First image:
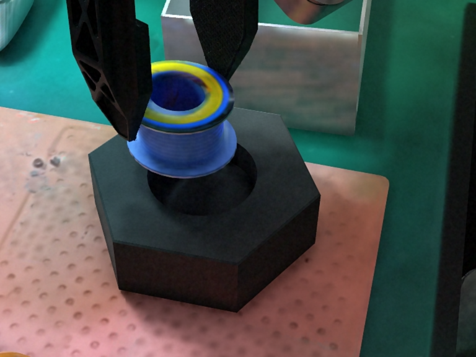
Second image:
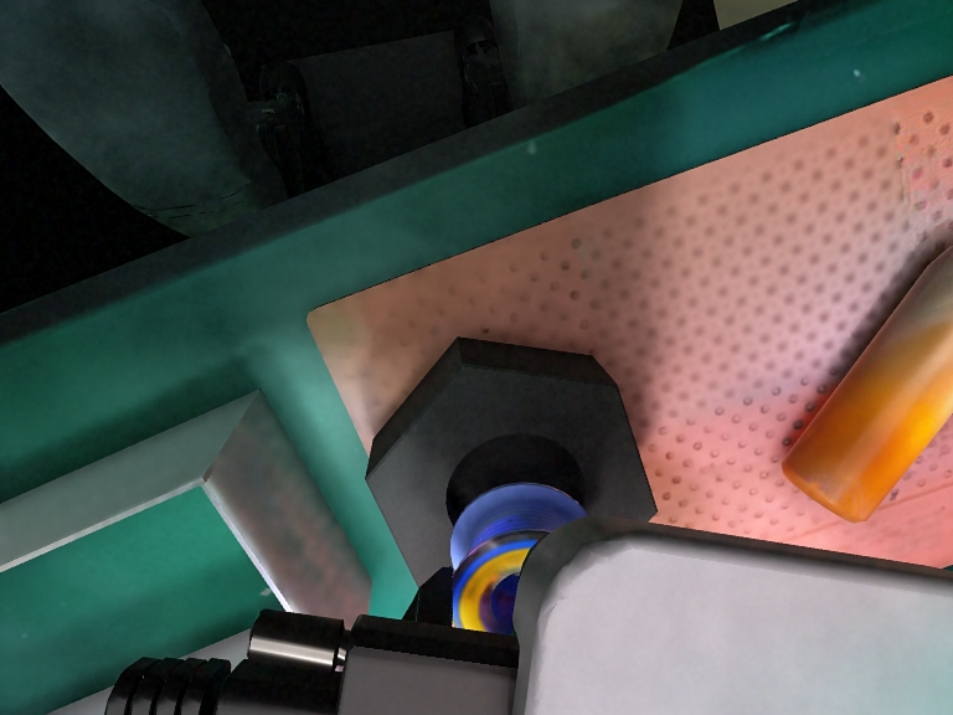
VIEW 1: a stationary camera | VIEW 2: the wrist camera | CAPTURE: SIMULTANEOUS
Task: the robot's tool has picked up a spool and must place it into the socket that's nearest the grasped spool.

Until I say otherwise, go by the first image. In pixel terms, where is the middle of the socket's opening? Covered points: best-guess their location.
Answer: (202, 173)
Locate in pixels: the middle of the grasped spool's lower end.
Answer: (181, 140)
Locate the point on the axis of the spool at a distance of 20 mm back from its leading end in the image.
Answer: (184, 99)
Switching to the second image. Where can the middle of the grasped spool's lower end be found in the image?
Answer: (523, 546)
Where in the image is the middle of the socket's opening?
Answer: (516, 496)
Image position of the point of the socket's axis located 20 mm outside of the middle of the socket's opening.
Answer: (525, 533)
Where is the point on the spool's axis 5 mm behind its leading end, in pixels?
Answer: (523, 556)
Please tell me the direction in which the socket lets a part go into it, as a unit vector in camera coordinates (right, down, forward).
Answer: [-0.08, -0.30, 0.95]
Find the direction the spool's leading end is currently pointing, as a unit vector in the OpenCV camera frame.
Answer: [0.04, -0.29, 0.96]
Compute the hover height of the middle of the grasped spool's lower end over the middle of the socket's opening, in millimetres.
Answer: 13.3 mm
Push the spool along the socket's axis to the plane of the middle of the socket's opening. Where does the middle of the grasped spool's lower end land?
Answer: (517, 521)
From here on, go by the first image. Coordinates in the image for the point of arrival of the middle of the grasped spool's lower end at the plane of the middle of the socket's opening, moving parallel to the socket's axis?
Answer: (182, 164)
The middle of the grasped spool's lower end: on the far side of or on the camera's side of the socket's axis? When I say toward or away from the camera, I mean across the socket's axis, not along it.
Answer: Far side
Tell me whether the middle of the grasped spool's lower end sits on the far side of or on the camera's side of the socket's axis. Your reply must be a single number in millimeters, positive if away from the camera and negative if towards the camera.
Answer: 5.0
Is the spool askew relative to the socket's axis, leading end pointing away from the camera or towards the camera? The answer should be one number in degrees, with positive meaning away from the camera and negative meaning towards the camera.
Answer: -5
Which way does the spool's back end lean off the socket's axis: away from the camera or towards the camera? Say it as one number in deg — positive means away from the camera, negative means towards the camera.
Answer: 5
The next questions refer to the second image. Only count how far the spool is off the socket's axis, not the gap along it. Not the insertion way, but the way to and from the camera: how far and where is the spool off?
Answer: 8.9 mm too far from the camera
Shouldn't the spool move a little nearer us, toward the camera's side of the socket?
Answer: Yes
